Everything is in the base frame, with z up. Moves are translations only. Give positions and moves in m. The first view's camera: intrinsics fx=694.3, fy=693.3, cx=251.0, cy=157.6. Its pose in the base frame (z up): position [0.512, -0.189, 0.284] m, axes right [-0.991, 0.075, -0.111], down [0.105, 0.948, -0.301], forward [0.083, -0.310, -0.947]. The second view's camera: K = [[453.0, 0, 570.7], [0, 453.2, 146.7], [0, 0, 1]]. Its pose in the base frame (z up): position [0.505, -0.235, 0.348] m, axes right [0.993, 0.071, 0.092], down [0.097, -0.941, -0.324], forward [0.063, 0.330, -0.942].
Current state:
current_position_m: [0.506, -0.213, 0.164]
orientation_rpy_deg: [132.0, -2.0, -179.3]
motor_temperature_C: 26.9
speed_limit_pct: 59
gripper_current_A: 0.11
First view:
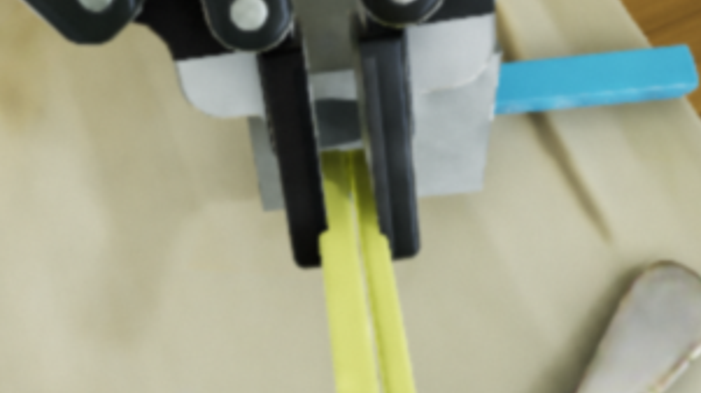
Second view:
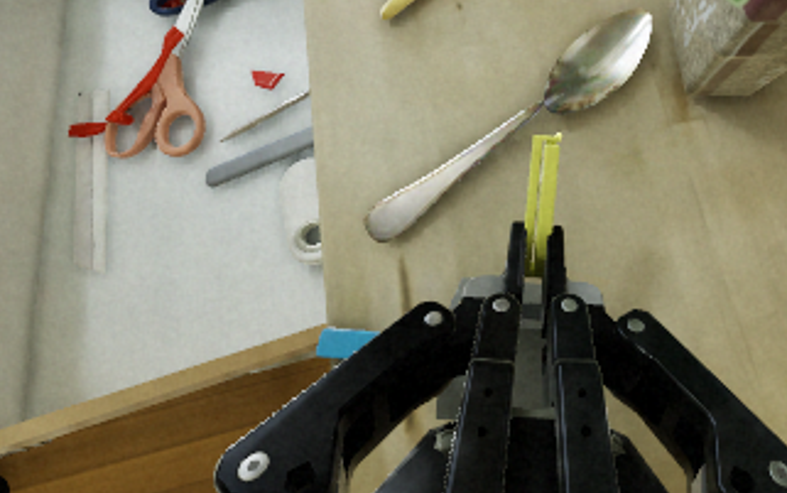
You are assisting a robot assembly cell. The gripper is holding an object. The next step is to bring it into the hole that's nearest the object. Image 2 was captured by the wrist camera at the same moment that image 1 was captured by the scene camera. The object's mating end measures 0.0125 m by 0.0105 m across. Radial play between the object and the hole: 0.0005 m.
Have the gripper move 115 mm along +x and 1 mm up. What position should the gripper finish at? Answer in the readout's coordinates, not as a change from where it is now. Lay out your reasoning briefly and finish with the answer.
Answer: Now at [0.506, -0.213, 0.164]
Move by [0.115, 0.000, 0.001]
x: 0.506 + 0.115 = 0.621
y: -0.213 + 0.000 = -0.213
z: 0.164 + 0.001 = 0.165
Answer: [0.621, -0.213, 0.165]
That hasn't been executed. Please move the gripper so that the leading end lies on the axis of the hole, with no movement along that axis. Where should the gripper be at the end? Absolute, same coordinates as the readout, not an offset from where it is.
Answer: [0.506, -0.210, 0.158]
